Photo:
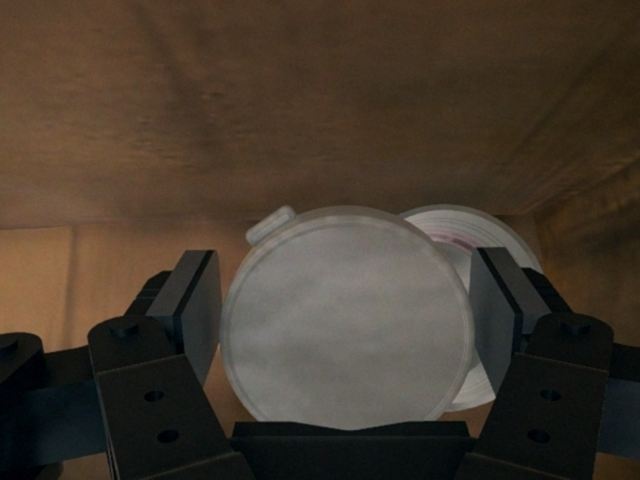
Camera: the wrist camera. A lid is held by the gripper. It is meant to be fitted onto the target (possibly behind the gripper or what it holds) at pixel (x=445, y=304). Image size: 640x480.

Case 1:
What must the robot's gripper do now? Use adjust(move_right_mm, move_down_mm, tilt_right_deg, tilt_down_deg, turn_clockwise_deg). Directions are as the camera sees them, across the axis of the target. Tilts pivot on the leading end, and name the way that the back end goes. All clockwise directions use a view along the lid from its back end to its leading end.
adjust(25.0, -4.6, -1, -23, 0)
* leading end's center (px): x=345, y=322
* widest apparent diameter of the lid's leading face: 239 px
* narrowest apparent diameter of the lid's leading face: 224 px
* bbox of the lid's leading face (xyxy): [226, 204, 465, 429]
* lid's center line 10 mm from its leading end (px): x=346, y=339
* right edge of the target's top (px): x=550, y=304
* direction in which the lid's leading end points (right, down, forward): [0.02, -0.24, 0.97]
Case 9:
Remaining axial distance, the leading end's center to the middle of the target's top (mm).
Hard to tell from nearly end-on: roughly 9 to 26 mm. A side view would settle it.
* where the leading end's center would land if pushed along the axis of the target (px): x=345, y=323
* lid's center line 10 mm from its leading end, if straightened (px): x=345, y=320
